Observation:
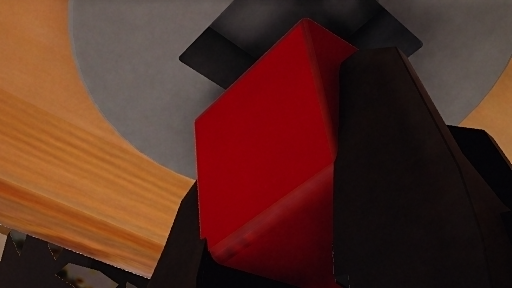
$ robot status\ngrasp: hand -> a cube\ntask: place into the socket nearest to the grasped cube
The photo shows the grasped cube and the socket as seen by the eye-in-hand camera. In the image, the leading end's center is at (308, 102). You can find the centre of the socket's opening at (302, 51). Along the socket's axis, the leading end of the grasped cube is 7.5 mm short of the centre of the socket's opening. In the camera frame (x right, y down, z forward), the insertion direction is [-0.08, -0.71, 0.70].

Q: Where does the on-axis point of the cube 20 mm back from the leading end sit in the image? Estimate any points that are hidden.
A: (329, 198)

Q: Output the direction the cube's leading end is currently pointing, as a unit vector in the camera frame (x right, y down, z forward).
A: [-0.11, -0.79, 0.60]

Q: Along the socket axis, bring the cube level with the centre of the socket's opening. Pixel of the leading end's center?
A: (302, 75)

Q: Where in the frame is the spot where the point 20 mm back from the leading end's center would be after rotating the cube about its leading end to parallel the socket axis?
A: (326, 189)

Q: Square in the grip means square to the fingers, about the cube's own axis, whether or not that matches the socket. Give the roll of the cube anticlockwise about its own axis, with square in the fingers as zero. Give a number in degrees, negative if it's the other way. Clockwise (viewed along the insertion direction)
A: 2

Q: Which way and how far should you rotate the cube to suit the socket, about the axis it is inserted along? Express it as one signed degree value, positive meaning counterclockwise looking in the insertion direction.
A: -3°

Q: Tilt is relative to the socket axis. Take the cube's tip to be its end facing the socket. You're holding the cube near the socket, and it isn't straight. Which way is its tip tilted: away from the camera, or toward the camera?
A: toward

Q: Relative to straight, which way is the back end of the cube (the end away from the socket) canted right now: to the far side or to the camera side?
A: Far side

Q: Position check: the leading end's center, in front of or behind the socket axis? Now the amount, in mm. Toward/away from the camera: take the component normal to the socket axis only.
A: behind, 5.4 mm
